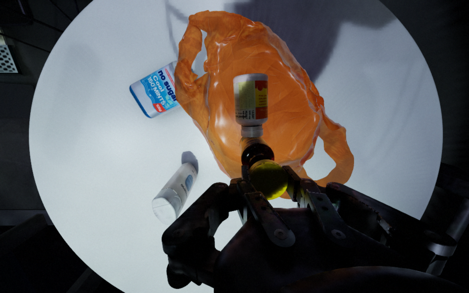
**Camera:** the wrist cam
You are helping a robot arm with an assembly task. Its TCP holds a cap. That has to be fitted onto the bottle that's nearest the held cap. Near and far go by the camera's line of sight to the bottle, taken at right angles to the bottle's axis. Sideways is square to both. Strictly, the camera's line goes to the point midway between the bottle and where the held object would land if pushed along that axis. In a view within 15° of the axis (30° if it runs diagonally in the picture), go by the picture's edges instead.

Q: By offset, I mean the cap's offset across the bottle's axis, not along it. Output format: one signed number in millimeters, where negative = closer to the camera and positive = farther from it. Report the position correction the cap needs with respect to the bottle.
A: 4.8

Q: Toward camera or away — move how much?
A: 4.8 mm away from the camera.

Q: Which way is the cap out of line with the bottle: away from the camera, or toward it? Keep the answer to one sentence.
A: It is out of line toward the camera.
